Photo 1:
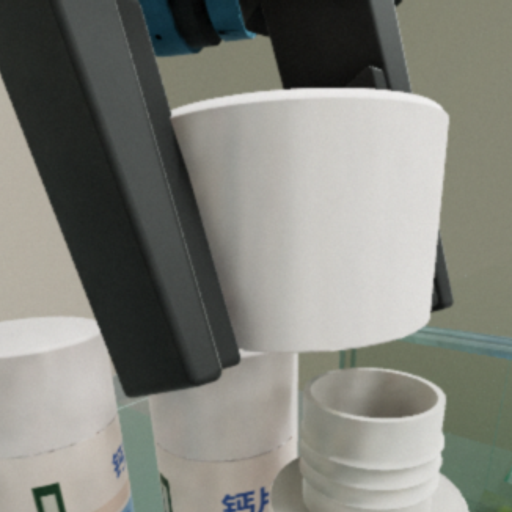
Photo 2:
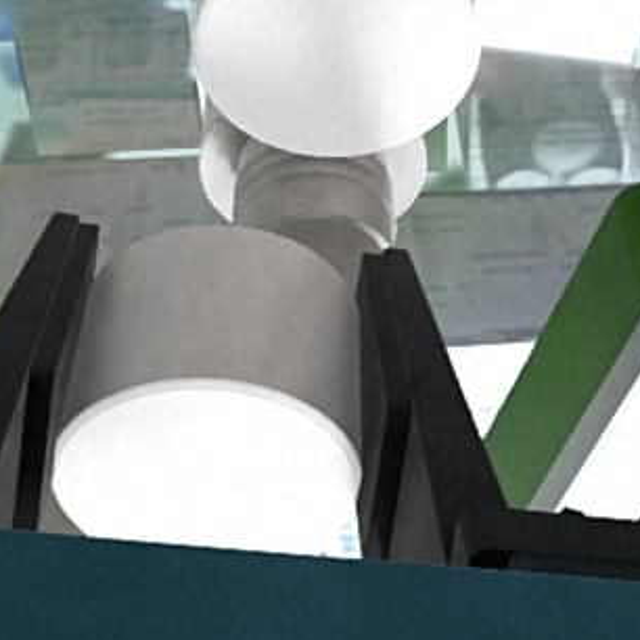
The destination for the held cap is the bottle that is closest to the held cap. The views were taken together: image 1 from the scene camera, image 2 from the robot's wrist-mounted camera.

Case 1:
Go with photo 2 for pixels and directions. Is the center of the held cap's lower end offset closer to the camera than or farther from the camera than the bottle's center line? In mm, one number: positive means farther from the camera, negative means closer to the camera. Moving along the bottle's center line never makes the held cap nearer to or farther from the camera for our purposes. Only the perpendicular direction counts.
-6.6

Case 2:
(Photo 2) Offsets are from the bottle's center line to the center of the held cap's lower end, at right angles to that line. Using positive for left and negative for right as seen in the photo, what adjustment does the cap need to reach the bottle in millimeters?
-13.9 mm

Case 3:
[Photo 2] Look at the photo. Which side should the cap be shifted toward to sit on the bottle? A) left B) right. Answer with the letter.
B

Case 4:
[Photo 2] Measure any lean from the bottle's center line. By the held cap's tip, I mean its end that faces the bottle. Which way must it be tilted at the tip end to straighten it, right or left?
left

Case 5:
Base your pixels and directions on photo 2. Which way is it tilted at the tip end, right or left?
right

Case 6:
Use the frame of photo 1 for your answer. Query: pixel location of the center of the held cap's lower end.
(298, 314)

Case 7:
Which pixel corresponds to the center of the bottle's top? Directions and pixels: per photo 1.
(372, 390)

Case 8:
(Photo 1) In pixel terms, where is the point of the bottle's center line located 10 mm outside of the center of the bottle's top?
(376, 339)

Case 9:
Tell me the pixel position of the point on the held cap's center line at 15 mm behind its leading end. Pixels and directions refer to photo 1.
(296, 215)

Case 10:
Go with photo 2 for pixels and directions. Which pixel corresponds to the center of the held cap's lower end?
(222, 322)

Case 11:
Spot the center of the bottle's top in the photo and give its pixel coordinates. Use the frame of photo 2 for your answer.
(314, 270)

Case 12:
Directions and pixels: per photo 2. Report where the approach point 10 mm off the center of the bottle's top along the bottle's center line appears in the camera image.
(315, 320)

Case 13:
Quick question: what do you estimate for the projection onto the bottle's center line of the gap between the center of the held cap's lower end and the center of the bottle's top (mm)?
16.0

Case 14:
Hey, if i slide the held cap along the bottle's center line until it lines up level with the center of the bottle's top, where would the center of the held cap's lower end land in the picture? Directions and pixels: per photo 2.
(227, 240)

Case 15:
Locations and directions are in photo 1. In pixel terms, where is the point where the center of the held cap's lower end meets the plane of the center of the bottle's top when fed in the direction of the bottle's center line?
(298, 404)

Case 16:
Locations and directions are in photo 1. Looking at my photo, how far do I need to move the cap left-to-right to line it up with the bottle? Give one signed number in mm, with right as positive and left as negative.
+13.4 mm
